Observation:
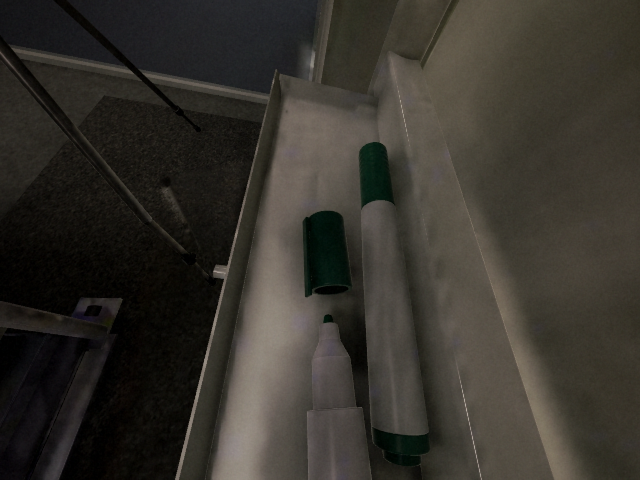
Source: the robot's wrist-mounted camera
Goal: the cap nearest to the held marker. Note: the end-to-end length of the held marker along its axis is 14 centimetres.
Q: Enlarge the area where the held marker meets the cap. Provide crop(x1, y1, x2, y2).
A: crop(230, 280, 380, 430)
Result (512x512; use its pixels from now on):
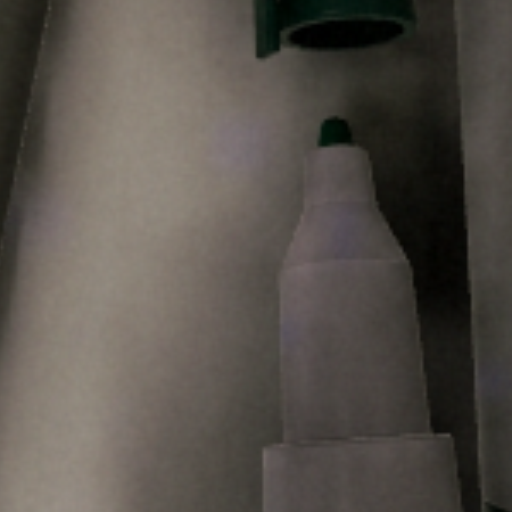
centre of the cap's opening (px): [345, 34]
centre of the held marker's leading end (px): [333, 118]
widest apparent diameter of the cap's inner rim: 117 px
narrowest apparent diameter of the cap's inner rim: 29 px
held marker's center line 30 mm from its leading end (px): [357, 440]
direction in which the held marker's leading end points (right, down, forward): [-0.05, -0.79, 0.61]
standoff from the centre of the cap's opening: 9.2 mm
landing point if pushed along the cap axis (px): [328, 40]

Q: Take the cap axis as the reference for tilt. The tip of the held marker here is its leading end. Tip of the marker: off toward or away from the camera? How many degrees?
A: Away, 10.8°

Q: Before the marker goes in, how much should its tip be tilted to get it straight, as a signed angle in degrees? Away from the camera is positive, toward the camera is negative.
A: -10.8°

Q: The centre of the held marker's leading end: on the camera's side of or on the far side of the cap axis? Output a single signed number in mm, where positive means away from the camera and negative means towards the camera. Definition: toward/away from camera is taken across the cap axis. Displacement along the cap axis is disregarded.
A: 2.3
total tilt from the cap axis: 10.8°
